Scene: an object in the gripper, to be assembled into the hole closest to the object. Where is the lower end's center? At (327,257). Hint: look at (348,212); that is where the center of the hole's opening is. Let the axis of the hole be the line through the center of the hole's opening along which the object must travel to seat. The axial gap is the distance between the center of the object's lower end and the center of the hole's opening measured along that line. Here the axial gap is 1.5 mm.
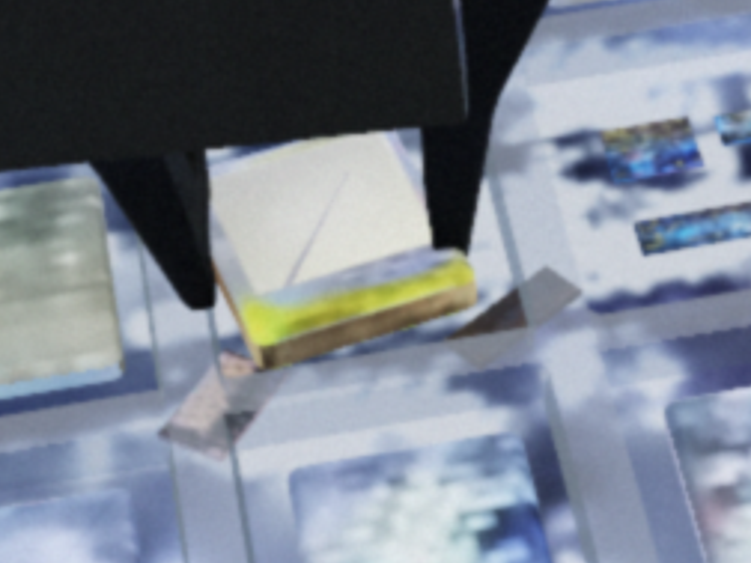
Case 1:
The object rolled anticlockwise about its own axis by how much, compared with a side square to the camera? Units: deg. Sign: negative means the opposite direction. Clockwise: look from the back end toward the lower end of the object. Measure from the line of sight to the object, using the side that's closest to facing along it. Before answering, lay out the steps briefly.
Across its lower end, its midline runs from (219,290) to (435,224)
Square to the camera, that would run from (214,274) to (440,239)
So it's rolled about 12° anticlockwise
Answer: +12
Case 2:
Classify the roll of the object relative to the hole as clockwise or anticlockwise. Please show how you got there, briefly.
Across its lower end, its midline runs from (219,290) to (435,224)
Matched to the hole, that would run from (215,276) to (440,237)
So it's rolled about 11° anticlockwise
Answer: anticlockwise
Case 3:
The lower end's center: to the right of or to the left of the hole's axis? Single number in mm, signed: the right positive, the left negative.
-3.0
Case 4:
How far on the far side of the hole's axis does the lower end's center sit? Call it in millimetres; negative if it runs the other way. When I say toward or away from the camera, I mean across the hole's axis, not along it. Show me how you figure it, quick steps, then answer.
Lower end at (327,257), hole at (348,212)
Gap along the axis ≈ 1.5 mm
Pushed straight in, it lands at (329,266)
Its miss has a component of 50.3 px nearer to the camera
Scale that way ≈ 5.98 px/mm
Offset = 50.3 / 5.98 = 8.4 mm
Answer: -8.4
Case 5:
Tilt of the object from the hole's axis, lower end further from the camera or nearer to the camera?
nearer
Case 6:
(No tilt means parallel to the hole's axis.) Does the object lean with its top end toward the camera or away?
away
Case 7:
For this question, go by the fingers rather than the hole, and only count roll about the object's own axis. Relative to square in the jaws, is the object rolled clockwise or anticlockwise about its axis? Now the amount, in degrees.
anticlockwise, 17 deg
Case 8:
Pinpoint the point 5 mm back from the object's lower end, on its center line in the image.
(322,224)
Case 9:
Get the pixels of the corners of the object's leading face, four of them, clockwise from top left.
(179,206), (389,144), (482,309), (261,378)
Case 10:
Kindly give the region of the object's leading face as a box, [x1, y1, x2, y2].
[179, 144, 482, 378]
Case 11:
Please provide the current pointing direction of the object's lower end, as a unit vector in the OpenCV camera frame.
[0.09, 0.73, 0.68]
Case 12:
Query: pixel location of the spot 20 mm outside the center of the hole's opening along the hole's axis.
(331,85)
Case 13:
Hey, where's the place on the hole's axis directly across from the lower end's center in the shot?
(347,203)
